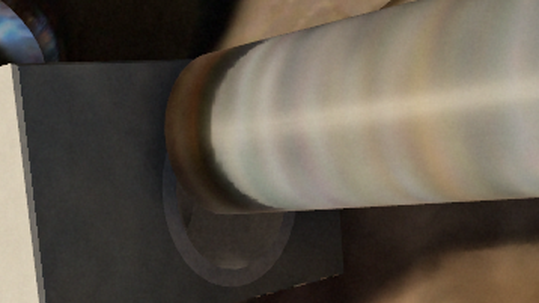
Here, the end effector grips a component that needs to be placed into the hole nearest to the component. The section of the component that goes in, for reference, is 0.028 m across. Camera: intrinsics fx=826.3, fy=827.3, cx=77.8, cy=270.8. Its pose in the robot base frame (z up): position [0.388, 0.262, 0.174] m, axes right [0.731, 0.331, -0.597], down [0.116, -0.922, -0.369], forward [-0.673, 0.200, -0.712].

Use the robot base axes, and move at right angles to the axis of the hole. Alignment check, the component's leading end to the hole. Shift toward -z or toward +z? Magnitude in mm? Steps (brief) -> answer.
Move toward the bottom of the picture ≈ 10.0 mm, along [0.10, -0.86, -0.50]
Move away from the viewer ≈ 3.9 mm, along [0.17, 0.51, -0.84]
z: 10.0 × -0.5 + 3.9 × -0.84 = -8.3 mm
=> -z, 8.3 mm
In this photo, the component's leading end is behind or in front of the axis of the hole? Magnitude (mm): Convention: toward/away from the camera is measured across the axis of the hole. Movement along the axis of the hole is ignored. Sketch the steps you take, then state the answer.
Leading end at (221, 134), hole at (234, 189)
Gap along the axis ≈ 1.3 mm
Pushed straight in, it lands at (215, 135)
Its miss has a component of 15.2 px toward the viewer
Scale that way ≈ 3.9 px/mm
Offset = 15.2 / 3.9 = 3.9 mm
=> In front, 3.9 mm
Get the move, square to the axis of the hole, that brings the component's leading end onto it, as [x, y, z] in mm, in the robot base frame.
[1.7, -6.6, -8.3]
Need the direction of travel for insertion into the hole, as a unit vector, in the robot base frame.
[-0.98, 0.00, -0.20]
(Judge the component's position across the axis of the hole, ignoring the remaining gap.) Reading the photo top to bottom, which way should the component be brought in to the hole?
Toward the bottom
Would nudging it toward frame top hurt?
Yes
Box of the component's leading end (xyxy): [161, 53, 274, 213]
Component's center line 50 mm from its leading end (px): (507, 90)
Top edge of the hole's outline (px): (229, 109)
